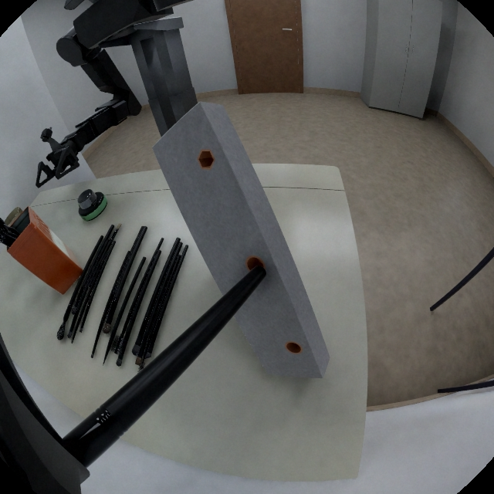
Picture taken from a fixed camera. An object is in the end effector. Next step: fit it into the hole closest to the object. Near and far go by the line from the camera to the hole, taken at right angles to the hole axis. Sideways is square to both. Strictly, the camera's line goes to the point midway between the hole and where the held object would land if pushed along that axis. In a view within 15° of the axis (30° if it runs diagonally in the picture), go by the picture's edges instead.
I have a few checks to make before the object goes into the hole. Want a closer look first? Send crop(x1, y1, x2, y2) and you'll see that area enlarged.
crop(210, 220, 310, 320)
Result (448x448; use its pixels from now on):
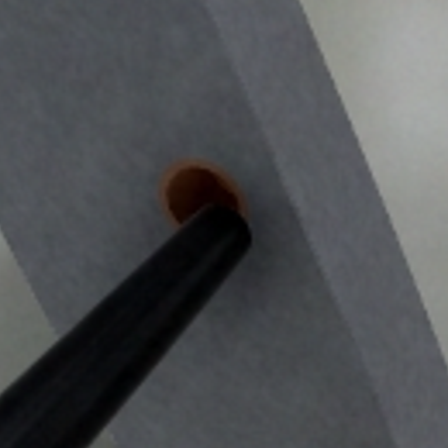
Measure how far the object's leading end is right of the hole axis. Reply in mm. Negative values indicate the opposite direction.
+5
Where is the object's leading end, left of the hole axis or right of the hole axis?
Right
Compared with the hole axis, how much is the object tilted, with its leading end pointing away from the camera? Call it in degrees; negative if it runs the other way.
-1
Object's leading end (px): (225, 229)
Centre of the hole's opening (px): (202, 204)
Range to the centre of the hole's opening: 14.1 cm
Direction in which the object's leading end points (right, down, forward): [0.49, -0.41, 0.77]
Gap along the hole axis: 1 mm
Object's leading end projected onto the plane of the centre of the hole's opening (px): (228, 225)
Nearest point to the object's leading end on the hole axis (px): (199, 207)
